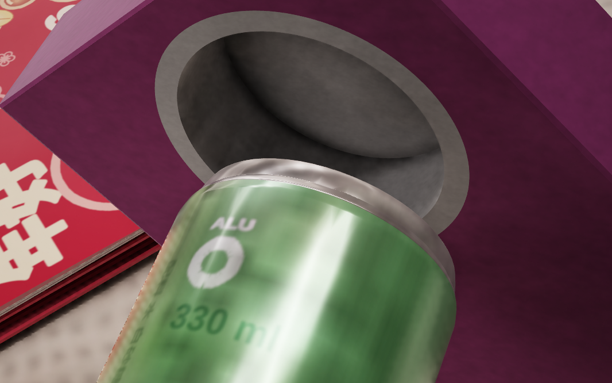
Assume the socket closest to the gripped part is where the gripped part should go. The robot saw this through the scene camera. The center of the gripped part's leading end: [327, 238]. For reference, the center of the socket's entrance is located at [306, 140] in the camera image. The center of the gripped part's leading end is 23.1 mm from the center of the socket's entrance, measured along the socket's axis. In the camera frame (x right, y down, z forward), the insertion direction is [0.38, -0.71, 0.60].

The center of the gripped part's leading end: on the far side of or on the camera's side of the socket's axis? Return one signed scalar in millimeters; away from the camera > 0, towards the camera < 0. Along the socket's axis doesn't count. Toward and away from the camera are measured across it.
-4.9
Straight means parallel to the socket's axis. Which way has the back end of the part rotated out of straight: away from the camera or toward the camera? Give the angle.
Away from the camera, 6°
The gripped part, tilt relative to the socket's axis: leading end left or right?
left
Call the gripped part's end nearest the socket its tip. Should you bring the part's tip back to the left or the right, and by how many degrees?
The right, 3°
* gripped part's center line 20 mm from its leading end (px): [291, 327]
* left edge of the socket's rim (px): [179, 78]
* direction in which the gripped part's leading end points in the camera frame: [0.36, -0.78, 0.51]
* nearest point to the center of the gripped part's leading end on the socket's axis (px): [264, 223]
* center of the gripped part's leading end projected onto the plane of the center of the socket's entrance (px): [367, 153]
